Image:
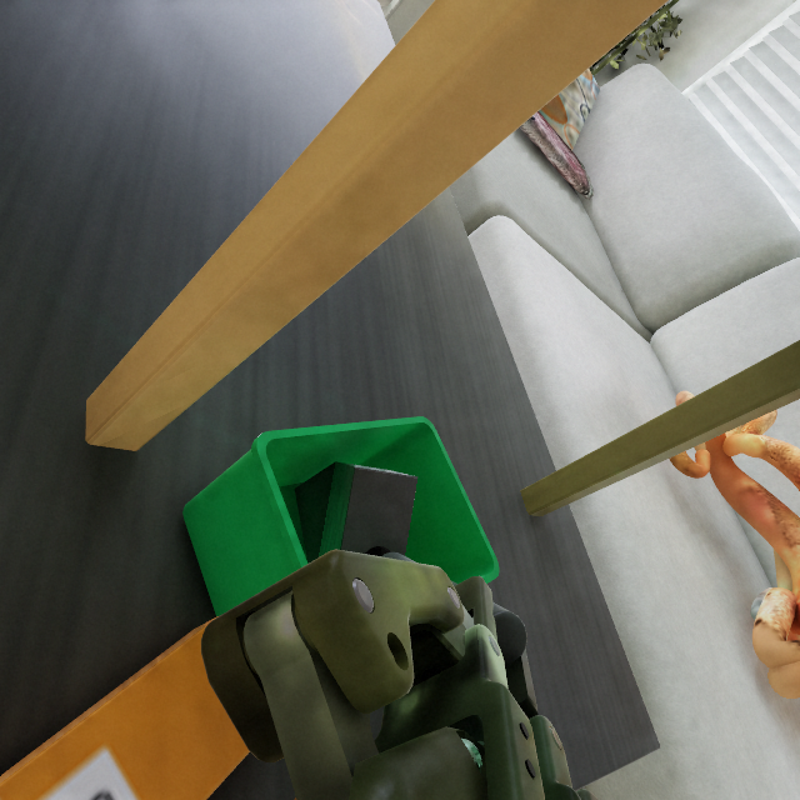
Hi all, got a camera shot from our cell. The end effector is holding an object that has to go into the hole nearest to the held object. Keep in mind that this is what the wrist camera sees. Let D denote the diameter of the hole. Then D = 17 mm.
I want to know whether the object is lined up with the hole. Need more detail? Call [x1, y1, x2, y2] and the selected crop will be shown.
[330, 480, 460, 610]
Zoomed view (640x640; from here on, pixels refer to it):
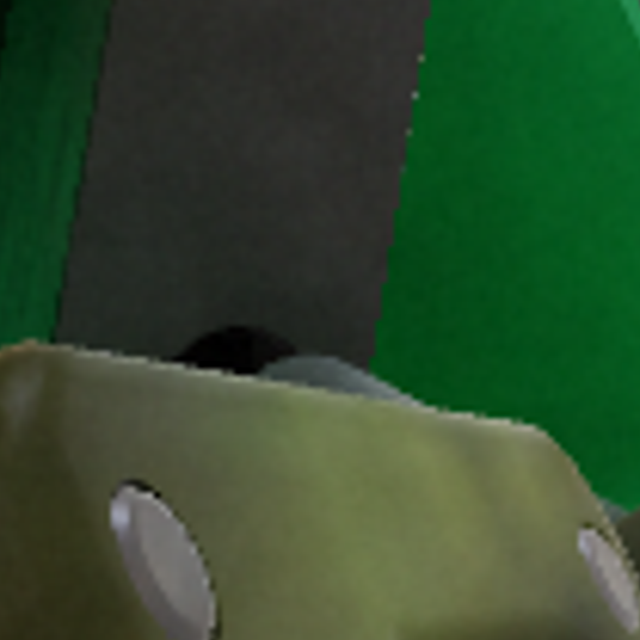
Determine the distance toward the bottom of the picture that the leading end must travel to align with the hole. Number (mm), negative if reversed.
3.4
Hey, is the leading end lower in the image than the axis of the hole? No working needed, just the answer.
no
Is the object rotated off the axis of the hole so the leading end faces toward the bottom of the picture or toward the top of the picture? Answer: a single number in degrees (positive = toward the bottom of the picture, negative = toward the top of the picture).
2.0
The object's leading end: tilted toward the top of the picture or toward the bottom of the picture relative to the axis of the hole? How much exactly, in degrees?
2.0° down
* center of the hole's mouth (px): (237,413)
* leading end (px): (299,439)
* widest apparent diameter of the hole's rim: 178 px
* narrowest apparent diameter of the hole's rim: 161 px
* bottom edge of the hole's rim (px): (237,500)
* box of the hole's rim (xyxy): [154, 326, 318, 499]
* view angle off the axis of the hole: 20.0°
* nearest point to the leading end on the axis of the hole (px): (314,476)
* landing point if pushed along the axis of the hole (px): (223,379)
